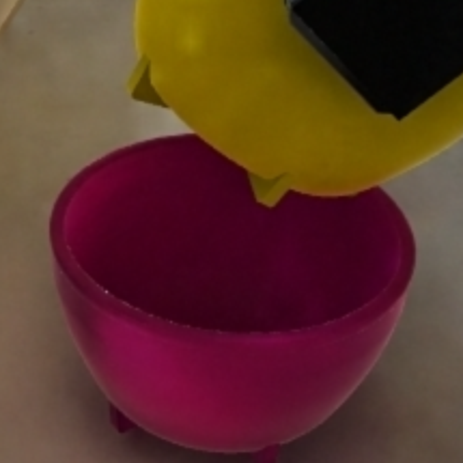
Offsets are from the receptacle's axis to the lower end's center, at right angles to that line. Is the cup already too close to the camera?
No

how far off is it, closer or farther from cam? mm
farther, 6.1 mm

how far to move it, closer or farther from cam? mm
closer, 6.1 mm

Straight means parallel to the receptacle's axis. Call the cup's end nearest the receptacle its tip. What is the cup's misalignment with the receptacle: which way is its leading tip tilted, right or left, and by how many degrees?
Left, 28 degrees

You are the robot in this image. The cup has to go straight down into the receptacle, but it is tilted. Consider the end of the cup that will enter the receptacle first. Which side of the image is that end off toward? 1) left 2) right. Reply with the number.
1
